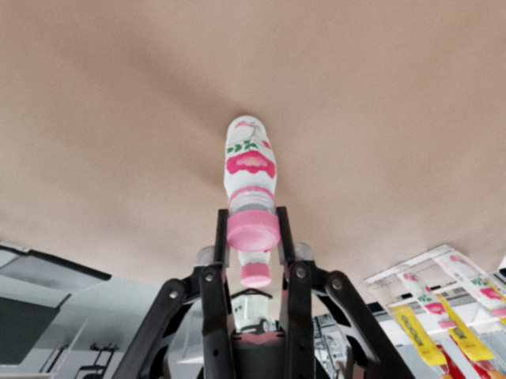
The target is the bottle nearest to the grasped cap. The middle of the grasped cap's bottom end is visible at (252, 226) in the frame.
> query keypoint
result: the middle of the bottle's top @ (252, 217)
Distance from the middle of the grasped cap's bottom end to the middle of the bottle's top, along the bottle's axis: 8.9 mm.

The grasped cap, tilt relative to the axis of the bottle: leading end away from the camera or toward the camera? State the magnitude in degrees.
6° toward
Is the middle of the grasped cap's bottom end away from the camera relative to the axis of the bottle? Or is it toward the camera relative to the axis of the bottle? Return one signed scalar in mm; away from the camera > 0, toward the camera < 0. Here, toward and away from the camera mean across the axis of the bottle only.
-0.4
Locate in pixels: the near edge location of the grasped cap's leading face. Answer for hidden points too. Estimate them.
(251, 209)
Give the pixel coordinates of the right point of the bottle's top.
(274, 215)
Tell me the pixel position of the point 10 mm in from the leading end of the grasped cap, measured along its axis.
(253, 238)
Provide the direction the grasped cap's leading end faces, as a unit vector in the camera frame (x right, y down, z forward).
[-0.04, -0.70, 0.71]
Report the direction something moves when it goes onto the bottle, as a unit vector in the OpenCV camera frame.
[-0.06, -0.62, 0.78]
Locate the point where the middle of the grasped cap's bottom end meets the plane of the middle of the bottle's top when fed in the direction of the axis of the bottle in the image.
(252, 217)
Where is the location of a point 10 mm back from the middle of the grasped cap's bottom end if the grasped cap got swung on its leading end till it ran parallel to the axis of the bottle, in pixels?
(253, 237)
